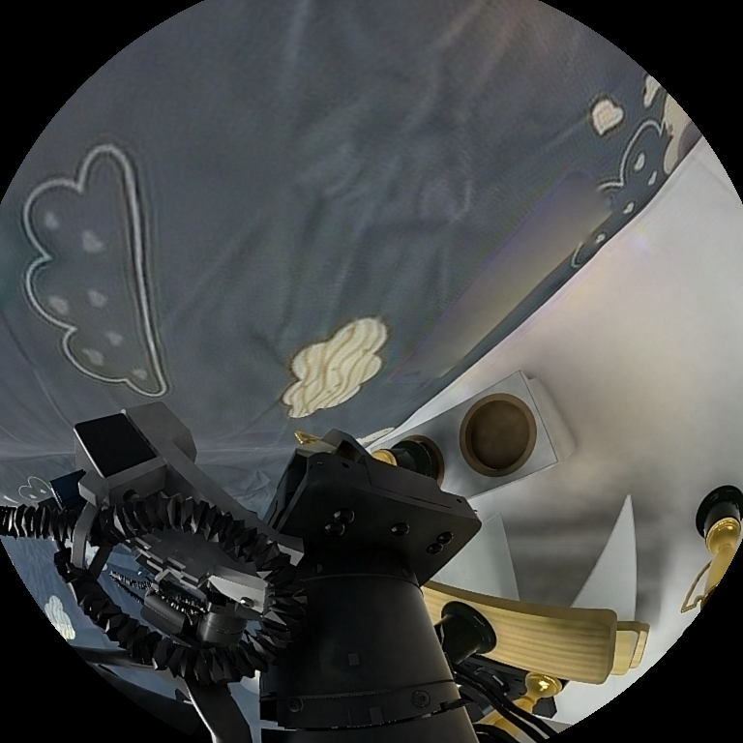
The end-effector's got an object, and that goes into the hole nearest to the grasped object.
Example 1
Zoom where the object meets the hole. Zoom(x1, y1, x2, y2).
zoom(360, 390, 480, 510)
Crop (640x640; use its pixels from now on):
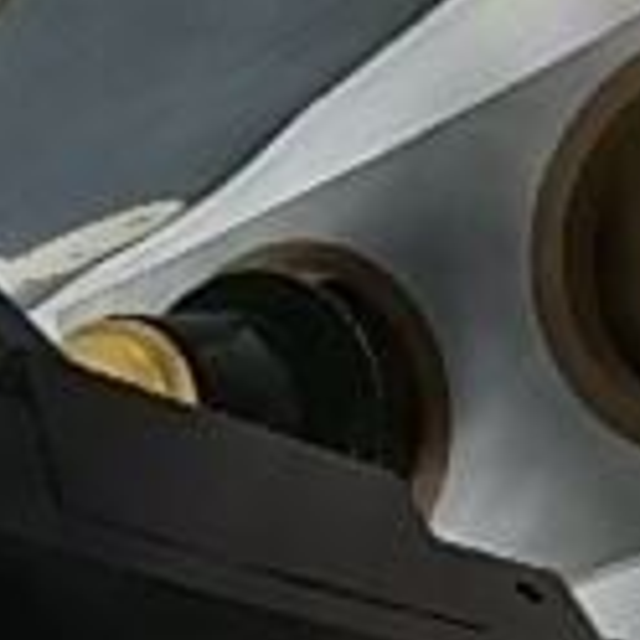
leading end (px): [249, 423]
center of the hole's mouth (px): [284, 428]
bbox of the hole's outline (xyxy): [162, 272, 421, 586]
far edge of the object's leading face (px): [129, 416]
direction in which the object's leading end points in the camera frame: [0.68, 0.27, 0.68]
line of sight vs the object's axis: 35.8°
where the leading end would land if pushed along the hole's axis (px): [305, 425]
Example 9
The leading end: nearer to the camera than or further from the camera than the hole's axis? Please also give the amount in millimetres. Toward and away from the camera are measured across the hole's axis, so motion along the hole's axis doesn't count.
nearer, 4.1 mm
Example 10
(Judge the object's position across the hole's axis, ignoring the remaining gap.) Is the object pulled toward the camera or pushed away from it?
pulled
